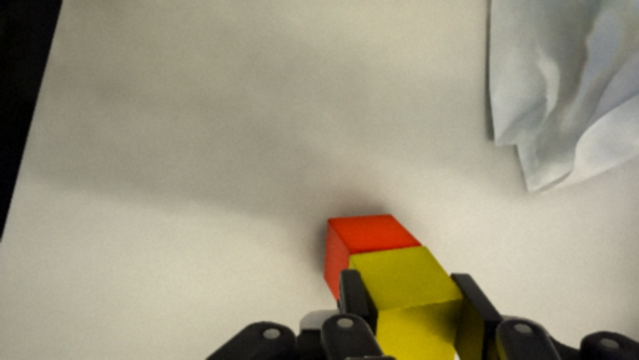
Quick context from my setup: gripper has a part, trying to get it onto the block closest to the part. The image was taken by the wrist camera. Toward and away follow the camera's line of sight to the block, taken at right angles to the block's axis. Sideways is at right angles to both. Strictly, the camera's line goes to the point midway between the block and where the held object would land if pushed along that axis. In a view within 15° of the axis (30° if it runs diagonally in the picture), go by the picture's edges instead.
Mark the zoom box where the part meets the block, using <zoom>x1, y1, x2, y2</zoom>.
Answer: <zoom>300, 180, 470, 350</zoom>
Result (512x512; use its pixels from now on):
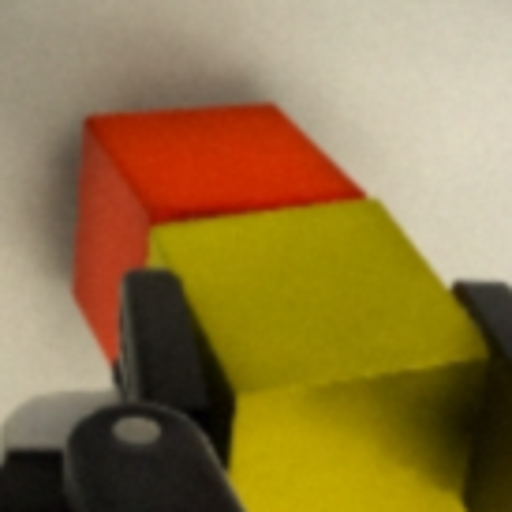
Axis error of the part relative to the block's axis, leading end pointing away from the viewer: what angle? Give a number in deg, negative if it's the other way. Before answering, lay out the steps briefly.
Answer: Leading end at (255, 311)
20 mm back along its center line: (318, 422)
If it were straight, that would be at (327, 405)
The difference has a component of 8.0 px away from the viewer
At about 6.74 px/mm, that's 8.0 / 6.74 = 1.2 mm
Its back end leans asin(1.2 / 20) = 3° that way, so its leading end points toward the viewer
Answer: -3
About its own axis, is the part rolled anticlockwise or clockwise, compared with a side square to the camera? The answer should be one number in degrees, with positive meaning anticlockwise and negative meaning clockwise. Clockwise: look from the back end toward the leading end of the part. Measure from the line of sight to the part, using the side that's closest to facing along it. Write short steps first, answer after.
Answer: Across its leading end, its midline runs from (142, 327) to (364, 295)
Square to the camera, that would run from (153, 369) to (357, 252)
So it's rolled about 28° clockwise
Answer: -28
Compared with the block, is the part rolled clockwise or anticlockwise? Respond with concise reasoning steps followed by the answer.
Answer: Across its leading end, its midline runs from (142, 327) to (364, 295)
Matched to the block, that would run from (143, 321) to (363, 301)
So it's rolled about 4° anticlockwise
Answer: Anticlockwise
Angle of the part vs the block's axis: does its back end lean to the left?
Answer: Yes
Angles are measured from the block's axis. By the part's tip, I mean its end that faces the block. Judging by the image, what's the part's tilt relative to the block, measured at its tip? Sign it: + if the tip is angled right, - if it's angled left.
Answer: 6°
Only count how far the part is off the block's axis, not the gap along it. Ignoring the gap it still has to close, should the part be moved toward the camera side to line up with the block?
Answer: No
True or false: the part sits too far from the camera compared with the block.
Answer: False
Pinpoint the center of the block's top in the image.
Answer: (254, 308)
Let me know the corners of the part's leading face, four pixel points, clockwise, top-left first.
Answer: (148, 224), (378, 195), (351, 389), (137, 423)
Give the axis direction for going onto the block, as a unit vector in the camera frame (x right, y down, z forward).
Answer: [-0.28, -0.33, 0.90]
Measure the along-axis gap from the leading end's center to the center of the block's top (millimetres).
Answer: 3.8
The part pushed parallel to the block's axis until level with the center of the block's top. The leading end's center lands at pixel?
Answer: (243, 295)
